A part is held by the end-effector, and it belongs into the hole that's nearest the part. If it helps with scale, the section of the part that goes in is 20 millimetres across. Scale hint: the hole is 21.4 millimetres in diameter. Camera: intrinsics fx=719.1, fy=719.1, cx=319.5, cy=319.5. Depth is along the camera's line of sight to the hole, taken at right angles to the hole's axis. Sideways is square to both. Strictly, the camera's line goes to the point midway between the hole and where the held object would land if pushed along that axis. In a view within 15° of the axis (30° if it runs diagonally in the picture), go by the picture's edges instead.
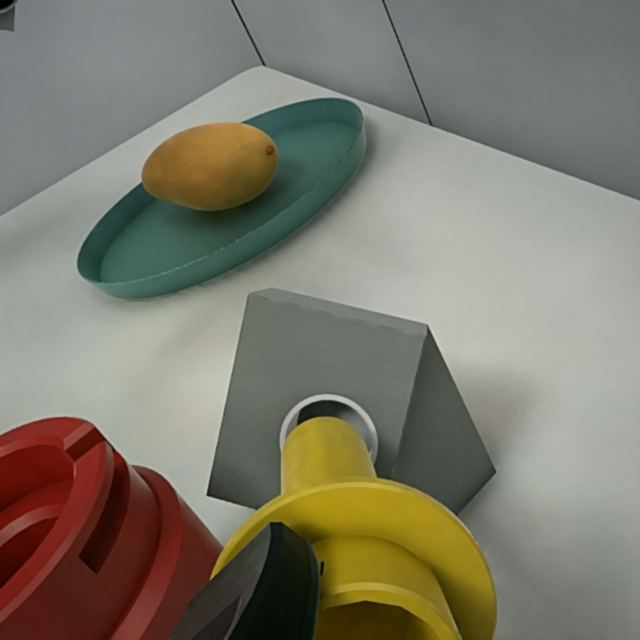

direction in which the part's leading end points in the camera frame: [-0.05, -0.17, 0.98]
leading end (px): (324, 457)
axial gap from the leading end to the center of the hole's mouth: 8.6 mm
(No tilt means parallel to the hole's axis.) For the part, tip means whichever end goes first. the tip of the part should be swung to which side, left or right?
right
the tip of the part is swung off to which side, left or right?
left
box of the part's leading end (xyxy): [281, 415, 367, 497]
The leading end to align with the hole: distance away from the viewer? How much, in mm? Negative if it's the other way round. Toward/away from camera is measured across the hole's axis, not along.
-0.7
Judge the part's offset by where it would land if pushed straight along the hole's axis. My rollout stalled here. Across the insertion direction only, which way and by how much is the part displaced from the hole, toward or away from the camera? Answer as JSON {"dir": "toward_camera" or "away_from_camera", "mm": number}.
{"dir": "away_from_camera", "mm": 0.7}
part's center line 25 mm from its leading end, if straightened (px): (305, 493)
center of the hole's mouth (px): (328, 443)
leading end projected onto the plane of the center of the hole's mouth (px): (329, 447)
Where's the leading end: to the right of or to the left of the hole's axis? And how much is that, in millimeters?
0.7 mm right
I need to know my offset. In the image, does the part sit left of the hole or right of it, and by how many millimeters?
Right of it, 0.7 mm
